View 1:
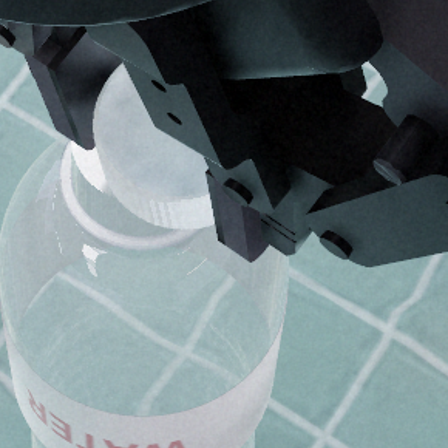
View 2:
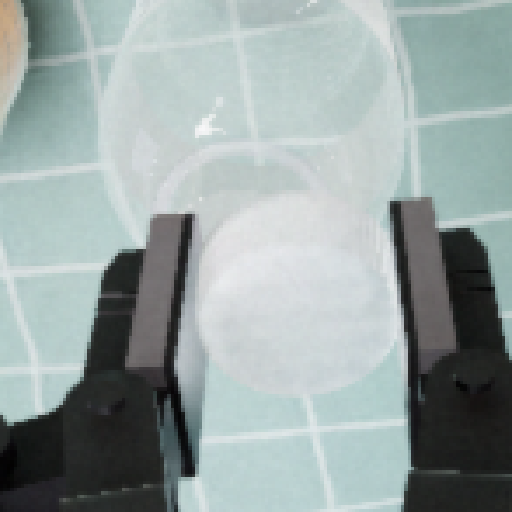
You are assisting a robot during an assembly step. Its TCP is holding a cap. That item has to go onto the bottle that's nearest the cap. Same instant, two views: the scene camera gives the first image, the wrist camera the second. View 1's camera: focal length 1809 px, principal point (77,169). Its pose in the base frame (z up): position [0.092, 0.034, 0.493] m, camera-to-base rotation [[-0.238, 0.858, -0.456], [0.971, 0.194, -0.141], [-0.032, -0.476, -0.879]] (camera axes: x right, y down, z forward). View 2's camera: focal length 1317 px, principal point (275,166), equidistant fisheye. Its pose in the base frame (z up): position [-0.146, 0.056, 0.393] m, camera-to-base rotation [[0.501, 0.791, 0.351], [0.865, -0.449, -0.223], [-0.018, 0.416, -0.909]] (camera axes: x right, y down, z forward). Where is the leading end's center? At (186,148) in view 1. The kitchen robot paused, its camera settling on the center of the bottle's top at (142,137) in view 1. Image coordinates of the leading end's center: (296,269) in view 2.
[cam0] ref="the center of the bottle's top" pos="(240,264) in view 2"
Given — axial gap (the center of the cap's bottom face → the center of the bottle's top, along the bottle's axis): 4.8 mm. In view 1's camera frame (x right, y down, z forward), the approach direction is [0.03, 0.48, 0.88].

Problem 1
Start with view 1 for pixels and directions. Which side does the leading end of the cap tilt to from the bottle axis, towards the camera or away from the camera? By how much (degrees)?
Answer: 8° away
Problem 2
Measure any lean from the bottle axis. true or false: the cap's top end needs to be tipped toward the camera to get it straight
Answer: false
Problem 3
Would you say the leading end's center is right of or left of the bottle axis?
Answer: Right
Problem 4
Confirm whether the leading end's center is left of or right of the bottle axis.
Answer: Right
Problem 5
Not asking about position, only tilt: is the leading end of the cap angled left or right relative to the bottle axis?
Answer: Right
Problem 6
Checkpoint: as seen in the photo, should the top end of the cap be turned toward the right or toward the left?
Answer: right
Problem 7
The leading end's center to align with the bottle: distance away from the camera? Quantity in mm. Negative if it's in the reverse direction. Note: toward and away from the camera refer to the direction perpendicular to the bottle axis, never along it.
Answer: +5
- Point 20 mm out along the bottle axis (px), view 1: (142,79)
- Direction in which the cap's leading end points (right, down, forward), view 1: [0.14, 0.35, 0.93]
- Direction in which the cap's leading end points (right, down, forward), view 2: [0.00, -0.56, 0.83]
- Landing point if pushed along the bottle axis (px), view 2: (296,254)
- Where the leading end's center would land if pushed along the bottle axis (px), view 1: (186,161)
